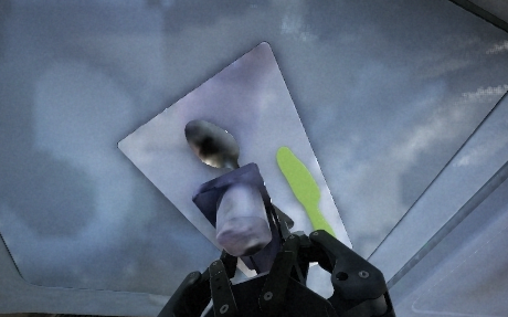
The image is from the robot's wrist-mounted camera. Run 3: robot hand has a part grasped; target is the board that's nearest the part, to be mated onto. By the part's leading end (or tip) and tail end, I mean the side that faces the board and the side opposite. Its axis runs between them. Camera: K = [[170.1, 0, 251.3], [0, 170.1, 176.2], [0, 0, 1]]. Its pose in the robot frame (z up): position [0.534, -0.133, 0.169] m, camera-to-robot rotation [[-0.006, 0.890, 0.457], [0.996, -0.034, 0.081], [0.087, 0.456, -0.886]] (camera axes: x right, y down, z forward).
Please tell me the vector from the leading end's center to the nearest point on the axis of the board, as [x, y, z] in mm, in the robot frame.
[-3.3, 12.8, 0.0]
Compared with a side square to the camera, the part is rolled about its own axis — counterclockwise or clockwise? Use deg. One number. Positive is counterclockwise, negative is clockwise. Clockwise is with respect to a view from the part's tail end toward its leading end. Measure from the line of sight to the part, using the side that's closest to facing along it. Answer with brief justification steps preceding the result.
Across its leading end, its midline runs from (226, 233) to (278, 216)
Square to the camera, that would run from (224, 229) to (279, 220)
So it's rolled about 14° counterclockwise
Answer: 14
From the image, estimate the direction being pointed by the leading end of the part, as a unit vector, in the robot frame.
[-0.14, -0.03, -0.99]
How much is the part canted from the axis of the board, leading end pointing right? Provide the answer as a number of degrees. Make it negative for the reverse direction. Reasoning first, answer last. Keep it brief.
Leading end at (251, 224)
30 mm back along its center line: (255, 251)
If it were straight, that would be at (254, 248)
The difference has a component of 0.4 px right
At about 1.1 px/mm, that's 0.4 / 1.1 = 0.4 mm
Its tail end leans asin(0.4 / 30) = 1° that way, so its leading end points left
Answer: -1
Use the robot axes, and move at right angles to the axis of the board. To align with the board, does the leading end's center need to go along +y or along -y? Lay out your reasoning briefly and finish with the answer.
Move right ≈ 13.1 mm, along [-0.15, 0.99, 0.00]
Move farther from the camera ≈ -1.3 mm, along [0.99, 0.15, 0.00]
y: 13.1 × 0.99 + -1.3 × 0.15 = 12.8 mm
Answer: +y
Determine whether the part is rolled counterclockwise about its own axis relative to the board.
No
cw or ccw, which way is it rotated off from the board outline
cw
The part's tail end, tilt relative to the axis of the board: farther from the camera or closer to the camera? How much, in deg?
Farther, 8°
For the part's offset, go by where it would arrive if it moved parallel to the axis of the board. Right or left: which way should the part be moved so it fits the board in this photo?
right
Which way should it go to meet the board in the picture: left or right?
Right
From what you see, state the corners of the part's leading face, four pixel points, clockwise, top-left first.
(190, 186), (256, 161), (292, 250), (249, 263)
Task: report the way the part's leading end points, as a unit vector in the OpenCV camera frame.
[-0.12, -0.57, 0.81]
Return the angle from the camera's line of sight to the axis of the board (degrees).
39°
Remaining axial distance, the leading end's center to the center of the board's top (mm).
20.3 mm
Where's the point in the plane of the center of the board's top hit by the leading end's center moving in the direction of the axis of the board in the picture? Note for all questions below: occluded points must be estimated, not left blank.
(250, 212)
